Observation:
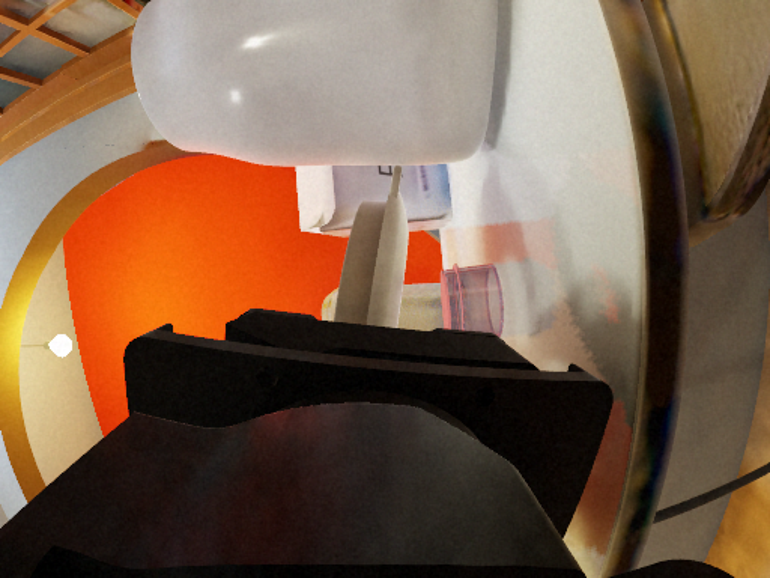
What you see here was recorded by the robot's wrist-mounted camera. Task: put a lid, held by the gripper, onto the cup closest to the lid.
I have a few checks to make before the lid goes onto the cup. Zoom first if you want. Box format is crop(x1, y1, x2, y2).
crop(220, 140, 550, 470)
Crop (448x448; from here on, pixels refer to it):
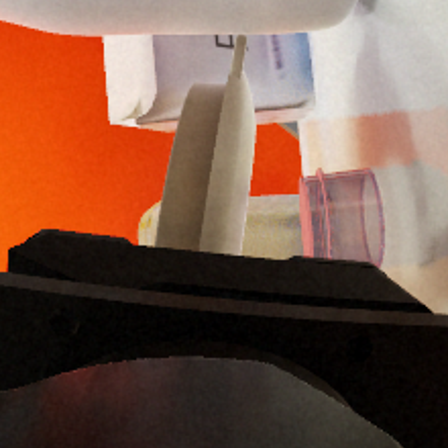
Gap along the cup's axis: 28 mm
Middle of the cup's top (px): (304, 225)
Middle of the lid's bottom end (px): (237, 243)
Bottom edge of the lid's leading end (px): (218, 372)
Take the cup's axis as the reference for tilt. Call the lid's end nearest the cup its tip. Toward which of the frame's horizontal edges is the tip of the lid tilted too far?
Toward the bottom edge
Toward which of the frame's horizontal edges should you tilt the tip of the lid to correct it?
Toward the top edge
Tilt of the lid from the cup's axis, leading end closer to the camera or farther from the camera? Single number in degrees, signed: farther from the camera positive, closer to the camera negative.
5.1
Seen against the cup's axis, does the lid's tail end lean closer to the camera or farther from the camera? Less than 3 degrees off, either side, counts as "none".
Closer
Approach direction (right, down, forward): [0.99, -0.09, -0.08]
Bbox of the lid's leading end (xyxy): [218, 109, 258, 376]
